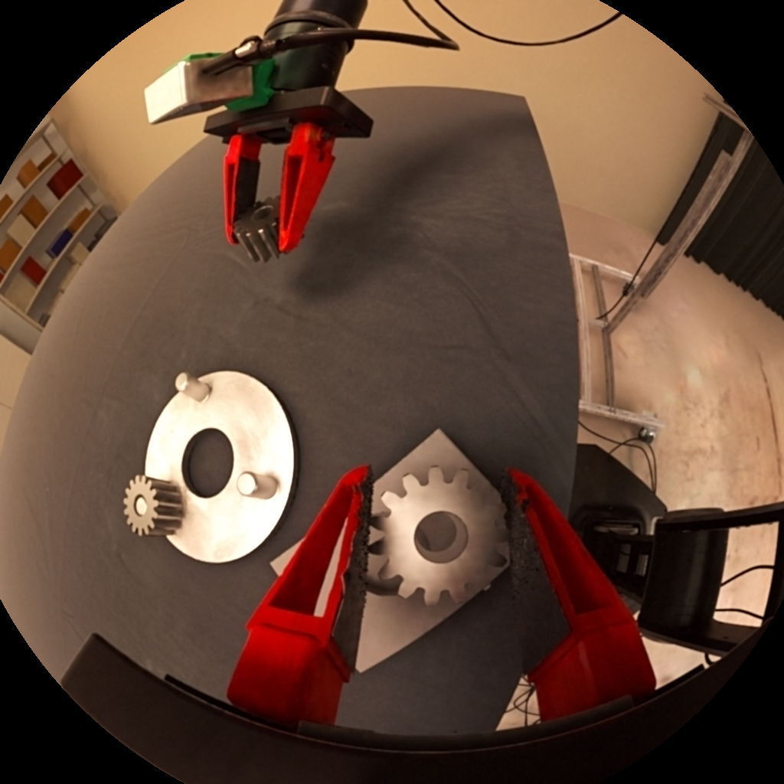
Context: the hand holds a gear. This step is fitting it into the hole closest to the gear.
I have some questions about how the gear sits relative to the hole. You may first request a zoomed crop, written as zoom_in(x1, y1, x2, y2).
zoom_in(330, 370, 620, 660)
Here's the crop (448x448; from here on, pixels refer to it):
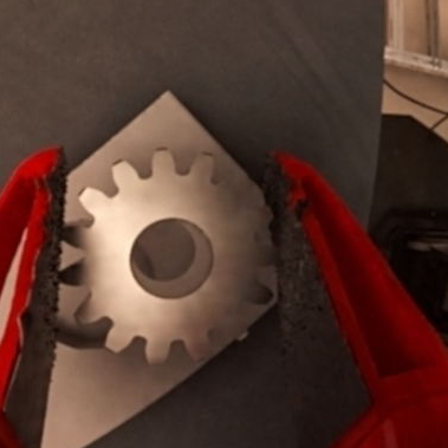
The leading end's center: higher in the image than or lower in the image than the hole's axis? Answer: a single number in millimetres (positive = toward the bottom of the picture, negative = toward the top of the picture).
-15
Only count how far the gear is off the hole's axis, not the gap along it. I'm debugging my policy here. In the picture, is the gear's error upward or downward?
Upward
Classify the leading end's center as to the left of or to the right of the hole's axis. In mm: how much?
24 mm right
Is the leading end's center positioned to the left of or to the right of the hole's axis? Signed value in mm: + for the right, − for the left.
24
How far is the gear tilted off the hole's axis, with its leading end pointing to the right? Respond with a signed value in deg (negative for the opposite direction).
-1
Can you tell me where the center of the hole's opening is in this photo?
x=86, y=285
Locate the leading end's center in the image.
x=164, y=250
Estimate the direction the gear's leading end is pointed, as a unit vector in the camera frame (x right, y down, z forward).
[0.09, 0.39, 0.92]
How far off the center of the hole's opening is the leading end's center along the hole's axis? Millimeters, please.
Can't tell exactly from nearly end-on: about 31 to 48 mm. A look from the side would help.
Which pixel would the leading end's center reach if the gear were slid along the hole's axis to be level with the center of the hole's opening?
x=159, y=241
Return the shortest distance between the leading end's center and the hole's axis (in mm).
28
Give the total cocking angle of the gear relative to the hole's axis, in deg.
1
